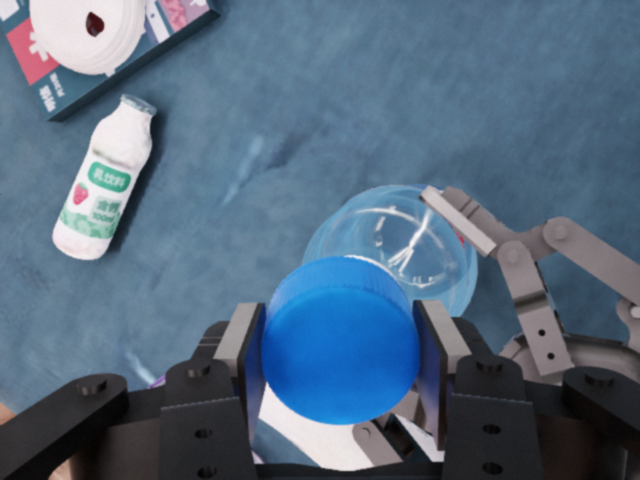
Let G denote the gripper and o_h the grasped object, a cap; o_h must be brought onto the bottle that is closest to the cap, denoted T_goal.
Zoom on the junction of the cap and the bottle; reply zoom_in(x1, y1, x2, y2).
zoom_in(170, 190, 440, 460)
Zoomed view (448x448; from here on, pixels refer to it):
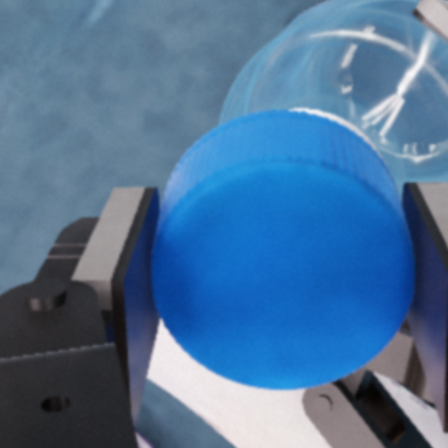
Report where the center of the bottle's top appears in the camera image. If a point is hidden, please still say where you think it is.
(304,197)
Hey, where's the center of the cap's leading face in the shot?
(280,220)
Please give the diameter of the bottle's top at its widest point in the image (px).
180
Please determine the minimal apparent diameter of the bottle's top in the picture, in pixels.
167
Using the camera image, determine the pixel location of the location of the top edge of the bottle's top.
(305,108)
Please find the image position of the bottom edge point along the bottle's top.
(303,283)
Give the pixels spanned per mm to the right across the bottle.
5.2
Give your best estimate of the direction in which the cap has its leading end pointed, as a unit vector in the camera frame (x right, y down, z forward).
[0.02, -0.33, 0.94]
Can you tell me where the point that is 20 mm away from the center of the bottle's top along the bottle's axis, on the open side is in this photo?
(278,225)
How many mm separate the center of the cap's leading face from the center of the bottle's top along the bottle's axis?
19.0 mm
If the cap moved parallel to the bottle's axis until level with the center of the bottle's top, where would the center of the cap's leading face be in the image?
(304,194)
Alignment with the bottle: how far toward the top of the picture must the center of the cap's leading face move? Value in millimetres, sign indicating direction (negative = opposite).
-0.6
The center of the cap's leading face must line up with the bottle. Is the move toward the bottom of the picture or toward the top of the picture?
down
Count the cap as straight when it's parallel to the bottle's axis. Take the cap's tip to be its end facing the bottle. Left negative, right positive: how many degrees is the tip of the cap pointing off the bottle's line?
-14°
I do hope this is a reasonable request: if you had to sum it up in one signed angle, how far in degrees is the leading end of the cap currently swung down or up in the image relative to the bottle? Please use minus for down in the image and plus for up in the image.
+12°
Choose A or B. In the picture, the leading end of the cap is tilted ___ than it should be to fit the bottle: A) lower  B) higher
B
